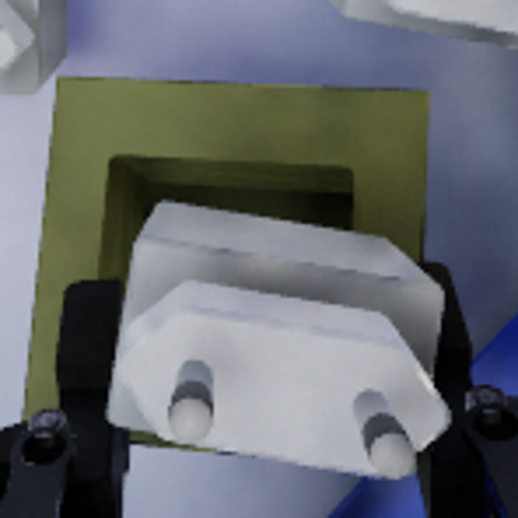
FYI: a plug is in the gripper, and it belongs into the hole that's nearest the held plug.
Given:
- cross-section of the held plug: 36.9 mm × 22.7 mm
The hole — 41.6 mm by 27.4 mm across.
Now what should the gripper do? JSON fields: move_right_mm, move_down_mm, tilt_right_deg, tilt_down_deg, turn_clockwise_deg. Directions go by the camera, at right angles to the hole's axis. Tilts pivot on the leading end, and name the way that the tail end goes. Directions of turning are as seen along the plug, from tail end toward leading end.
{"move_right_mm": -7.3, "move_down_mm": -8.5, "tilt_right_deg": -8, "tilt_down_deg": -12, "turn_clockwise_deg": -6}
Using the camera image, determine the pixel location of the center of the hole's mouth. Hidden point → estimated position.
[223, 242]
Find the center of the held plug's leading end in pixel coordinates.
[262, 291]
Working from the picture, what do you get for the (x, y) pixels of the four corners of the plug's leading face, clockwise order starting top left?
[156, 199], [391, 238], [369, 384], [133, 343]
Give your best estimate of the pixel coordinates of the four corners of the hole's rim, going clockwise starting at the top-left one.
[108, 154], [355, 166], [347, 337], [93, 317]
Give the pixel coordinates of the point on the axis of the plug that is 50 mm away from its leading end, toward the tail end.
[275, 358]
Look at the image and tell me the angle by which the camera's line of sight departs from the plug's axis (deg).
9 degrees
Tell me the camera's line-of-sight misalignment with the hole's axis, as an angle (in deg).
10 degrees
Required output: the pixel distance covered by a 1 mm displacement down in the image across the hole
6.1
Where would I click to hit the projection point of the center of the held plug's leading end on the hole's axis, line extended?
[215, 236]
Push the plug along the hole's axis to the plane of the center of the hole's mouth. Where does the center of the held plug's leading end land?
[268, 294]
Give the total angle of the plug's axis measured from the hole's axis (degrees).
15 degrees
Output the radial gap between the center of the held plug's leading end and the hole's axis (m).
0.011 m
